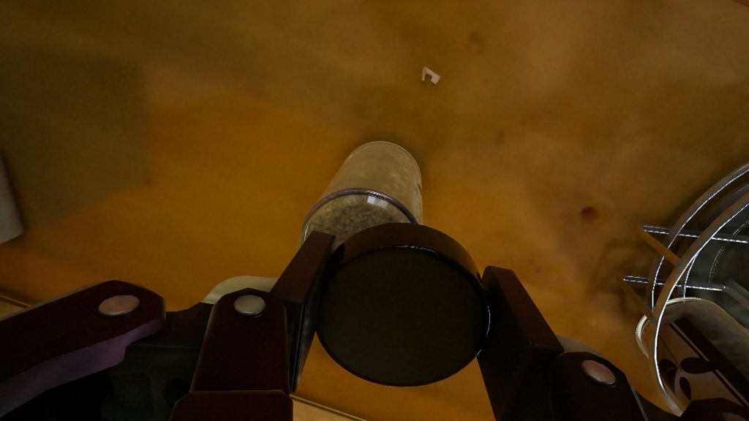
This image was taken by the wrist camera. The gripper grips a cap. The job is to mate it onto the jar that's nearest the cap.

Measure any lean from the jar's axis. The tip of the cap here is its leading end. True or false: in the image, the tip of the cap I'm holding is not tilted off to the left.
False
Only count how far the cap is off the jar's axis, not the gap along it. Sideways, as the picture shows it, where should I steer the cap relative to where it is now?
Further left
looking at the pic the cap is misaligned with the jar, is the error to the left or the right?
to the right
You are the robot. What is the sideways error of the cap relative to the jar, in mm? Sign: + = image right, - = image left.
+15 mm
